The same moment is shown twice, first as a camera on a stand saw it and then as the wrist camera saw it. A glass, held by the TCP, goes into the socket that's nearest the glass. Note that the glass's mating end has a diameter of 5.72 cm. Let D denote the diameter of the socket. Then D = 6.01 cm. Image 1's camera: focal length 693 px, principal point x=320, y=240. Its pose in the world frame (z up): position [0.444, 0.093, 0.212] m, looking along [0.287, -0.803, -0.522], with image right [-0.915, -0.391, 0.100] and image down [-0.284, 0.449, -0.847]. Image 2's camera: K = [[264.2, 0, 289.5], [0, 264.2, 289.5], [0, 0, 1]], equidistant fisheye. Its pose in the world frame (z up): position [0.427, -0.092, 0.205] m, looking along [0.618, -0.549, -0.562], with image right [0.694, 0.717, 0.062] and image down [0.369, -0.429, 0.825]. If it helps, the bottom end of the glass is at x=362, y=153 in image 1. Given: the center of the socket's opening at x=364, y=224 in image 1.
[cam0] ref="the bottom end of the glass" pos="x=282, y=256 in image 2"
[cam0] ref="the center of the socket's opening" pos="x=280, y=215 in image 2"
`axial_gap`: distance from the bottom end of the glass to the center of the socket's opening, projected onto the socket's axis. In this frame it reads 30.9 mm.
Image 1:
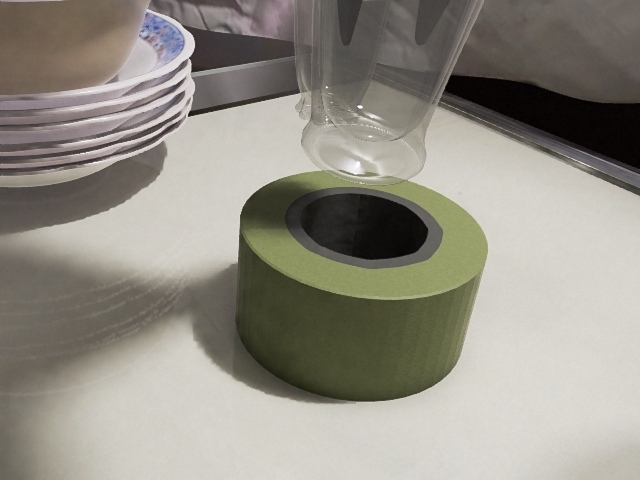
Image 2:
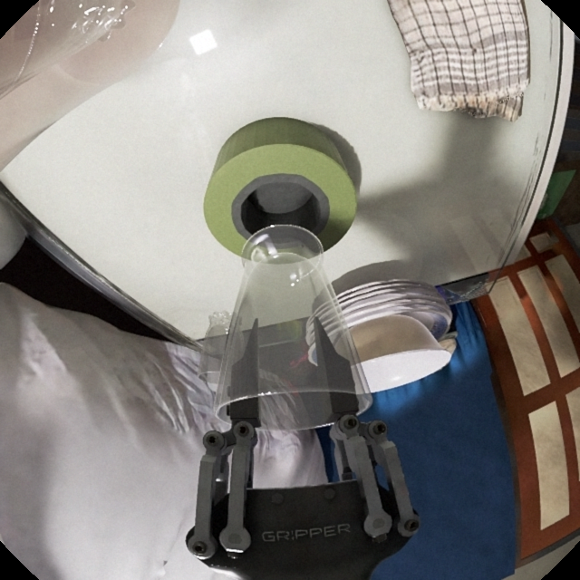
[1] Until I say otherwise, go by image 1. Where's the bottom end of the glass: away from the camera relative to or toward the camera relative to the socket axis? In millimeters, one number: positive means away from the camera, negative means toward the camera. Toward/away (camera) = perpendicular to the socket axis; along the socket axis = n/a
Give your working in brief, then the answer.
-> Image 1: leading end at x=362, y=153, socket at x=364, y=224
Image 2: leading end at x=282, y=256, socket at x=280, y=215
Let g be the gap along the axis, d the offset away from image 1's camera, and s the offset to the right in image 1
s ≈ -5.5 mm
In image 1 it looks 31.8 mm out along the axis: 0.87 g + 0.49 d = 31.8
In image 2 it looks -0.4 mm across the axis (right is positive): -0.51 d - 0.86 s = -0.4
Solving: g = 30.9 mm, d = 10.1 mm
So: 10.1
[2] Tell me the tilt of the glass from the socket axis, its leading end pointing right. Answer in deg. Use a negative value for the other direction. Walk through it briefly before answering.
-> Leading end at x=362, y=153
50 mm back along its center line: x=384, y=48
If it were straight, that would be at x=378, y=43
The difference has a component of 6.3 px right
At about 2.41 px/mm, that's 6.3 / 2.41 = 2.6 mm
Its rear end leans asin(2.6 / 50) = 3° that way, so its leading end points left
So: -3
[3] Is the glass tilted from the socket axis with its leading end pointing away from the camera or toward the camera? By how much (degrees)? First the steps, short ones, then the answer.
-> Leading end at x=362, y=153
50 mm back along its center line: x=384, y=48
If it were straight, that would be at x=378, y=43
The difference has a component of 3.3 px toward the camera
At about 0.67 px/mm, that's 3.3 / 0.67 = 4.9 mm
Its rear end leans asin(4.9 / 50) = 6° that way, so its leading end points away from the camera
So: 6 degrees away
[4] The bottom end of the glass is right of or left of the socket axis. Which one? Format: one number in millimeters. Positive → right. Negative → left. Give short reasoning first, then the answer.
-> Leading end at x=362, y=153, socket at x=364, y=224
Gap along the axis ≈ 30.9 mm
Pushed straight in, it lands at x=354, y=212
Its miss has a component of 11.7 px left
Scale that way ≈ 2.12 px/mm
Offset = 11.7 / 2.12 = 5.5 mm
So: -5.5
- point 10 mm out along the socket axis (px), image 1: x=367, y=205
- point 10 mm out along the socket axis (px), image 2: x=281, y=224
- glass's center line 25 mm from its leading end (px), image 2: x=284, y=282
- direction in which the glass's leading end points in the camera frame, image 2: [-0.07, -0.76, 0.65]
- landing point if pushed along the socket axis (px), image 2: x=280, y=226
